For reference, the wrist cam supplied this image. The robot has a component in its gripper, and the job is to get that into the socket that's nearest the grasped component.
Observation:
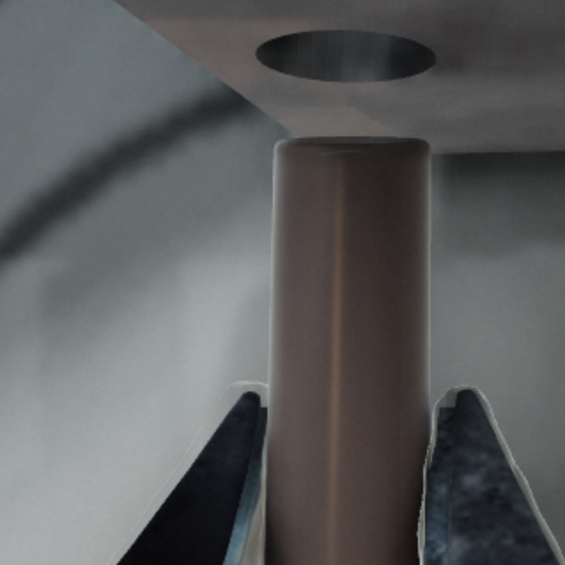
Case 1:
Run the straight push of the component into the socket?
No. Swing the component's tail end 10.9° toward the camera, pivoting on its leading end. Move the component 2 mm toward the camera. Then guide it straight in.
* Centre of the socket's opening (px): [346, 58]
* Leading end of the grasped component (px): [353, 139]
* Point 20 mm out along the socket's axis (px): [341, 333]
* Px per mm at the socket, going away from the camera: 2.8

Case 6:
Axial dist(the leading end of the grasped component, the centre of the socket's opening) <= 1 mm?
No
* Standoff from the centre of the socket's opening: 6 mm
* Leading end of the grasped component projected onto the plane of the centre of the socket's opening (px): [354, 64]
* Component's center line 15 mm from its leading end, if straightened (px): [349, 346]
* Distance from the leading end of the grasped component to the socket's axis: 2 mm
